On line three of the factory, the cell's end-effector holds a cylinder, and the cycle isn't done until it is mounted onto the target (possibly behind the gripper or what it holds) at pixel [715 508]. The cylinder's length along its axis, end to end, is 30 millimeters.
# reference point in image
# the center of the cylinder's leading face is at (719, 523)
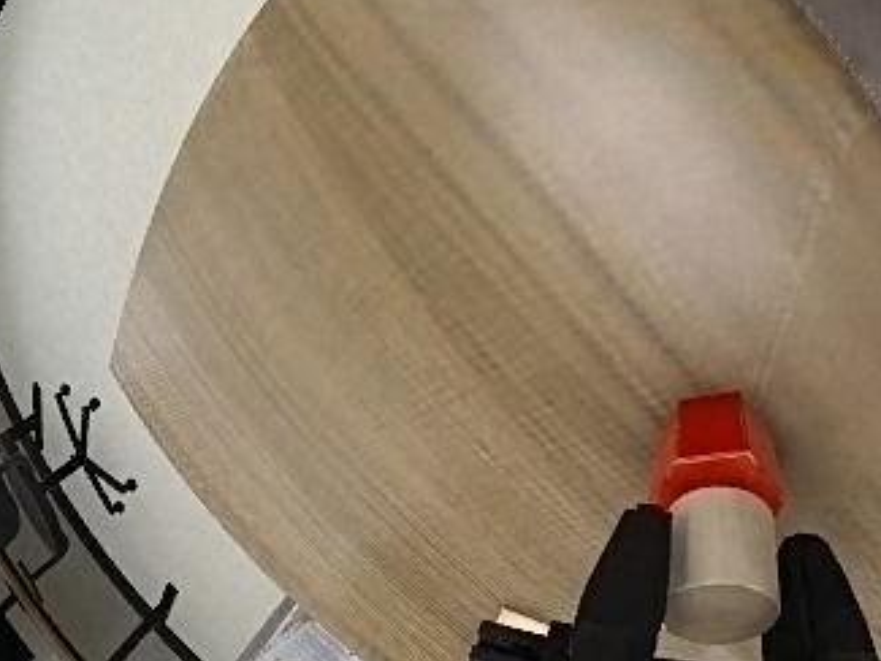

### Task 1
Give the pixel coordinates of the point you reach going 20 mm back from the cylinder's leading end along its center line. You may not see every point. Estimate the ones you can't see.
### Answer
(718, 583)

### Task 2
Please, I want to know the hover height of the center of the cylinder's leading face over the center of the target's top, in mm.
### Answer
11.9

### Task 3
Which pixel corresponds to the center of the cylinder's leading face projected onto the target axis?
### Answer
(716, 534)

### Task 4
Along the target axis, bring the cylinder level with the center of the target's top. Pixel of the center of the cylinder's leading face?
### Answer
(718, 497)

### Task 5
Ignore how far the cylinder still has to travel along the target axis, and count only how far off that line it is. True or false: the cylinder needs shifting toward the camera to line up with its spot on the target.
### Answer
False

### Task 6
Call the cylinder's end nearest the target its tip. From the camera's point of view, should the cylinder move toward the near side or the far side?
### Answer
Toward the far side.

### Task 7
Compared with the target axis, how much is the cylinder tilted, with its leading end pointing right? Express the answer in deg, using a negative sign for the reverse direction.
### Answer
2.0

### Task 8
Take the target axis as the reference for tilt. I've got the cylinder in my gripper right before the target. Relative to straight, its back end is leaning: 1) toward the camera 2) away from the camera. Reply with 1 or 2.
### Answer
2

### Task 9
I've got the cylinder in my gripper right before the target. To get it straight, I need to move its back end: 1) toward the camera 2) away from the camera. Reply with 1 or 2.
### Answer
1

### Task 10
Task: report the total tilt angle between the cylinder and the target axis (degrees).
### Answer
9.9
